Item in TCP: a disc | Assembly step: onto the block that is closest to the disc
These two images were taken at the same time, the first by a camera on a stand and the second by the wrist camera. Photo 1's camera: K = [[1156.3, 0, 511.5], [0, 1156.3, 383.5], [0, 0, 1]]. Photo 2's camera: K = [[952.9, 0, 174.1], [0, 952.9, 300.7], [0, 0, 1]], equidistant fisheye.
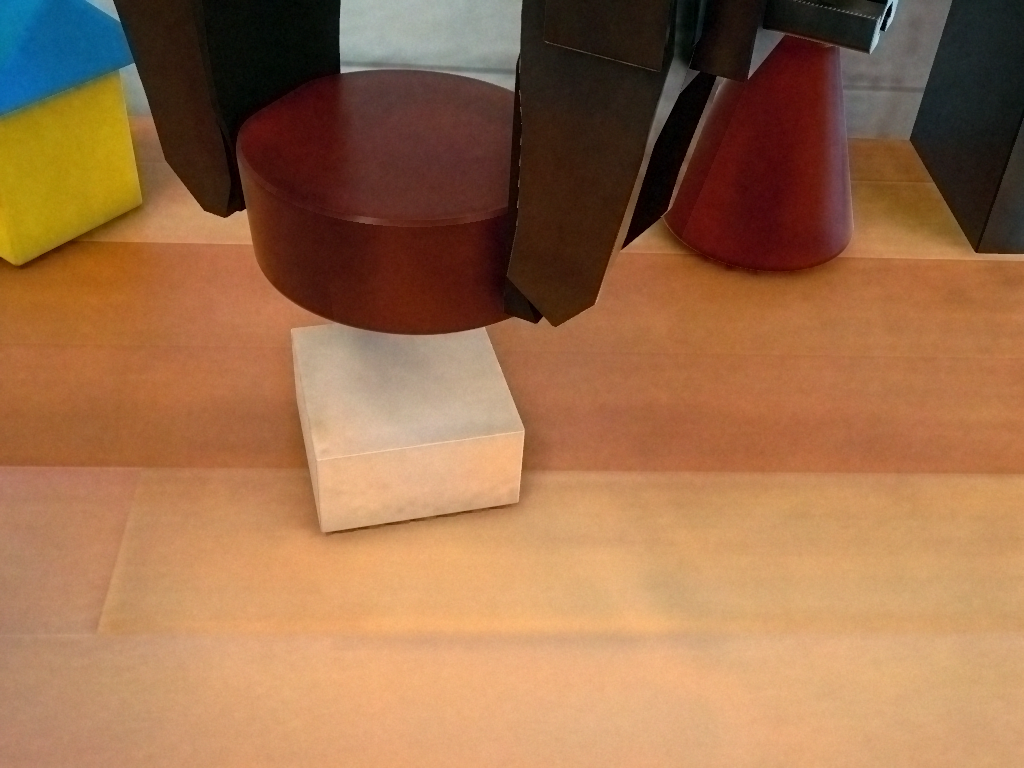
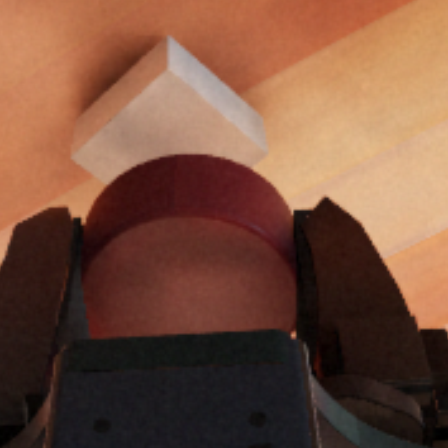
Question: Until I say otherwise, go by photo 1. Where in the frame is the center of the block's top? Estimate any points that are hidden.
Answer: (403, 376)
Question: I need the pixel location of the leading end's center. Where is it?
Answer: (413, 247)
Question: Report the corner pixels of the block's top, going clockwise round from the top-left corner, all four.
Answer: (288, 327), (478, 305), (527, 430), (314, 460)
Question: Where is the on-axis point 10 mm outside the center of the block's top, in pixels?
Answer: (402, 322)
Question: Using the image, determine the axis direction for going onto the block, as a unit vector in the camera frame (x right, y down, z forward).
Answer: [-0.06, 0.76, 0.65]
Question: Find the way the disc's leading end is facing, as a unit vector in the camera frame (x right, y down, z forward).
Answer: [-0.07, 0.78, 0.62]
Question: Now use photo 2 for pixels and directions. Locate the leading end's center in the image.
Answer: (189, 244)
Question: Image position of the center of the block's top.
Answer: (169, 155)
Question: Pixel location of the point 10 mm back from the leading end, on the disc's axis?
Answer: (190, 277)
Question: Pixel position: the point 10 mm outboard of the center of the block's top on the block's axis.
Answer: (169, 183)
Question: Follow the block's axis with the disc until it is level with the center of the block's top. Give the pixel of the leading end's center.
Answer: (187, 167)
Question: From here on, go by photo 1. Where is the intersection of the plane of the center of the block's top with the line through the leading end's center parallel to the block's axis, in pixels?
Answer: (413, 396)
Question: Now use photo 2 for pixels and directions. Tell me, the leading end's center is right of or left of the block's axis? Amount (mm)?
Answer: 4 mm right
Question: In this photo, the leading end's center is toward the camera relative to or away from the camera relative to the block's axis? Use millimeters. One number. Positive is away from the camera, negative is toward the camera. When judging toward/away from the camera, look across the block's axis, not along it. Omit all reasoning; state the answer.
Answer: 3
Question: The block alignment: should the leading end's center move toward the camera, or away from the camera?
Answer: toward
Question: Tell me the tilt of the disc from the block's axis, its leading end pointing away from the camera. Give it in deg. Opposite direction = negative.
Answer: 2
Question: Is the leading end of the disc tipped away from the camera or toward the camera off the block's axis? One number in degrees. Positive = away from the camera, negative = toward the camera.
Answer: 2
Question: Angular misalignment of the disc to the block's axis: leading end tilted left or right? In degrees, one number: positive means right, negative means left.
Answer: 1
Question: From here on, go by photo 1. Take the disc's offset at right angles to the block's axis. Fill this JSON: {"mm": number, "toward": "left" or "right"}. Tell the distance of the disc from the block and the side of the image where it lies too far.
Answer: {"mm": 1, "toward": "right"}
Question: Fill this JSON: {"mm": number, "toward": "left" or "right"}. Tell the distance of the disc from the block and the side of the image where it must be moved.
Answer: {"mm": 1, "toward": "left"}
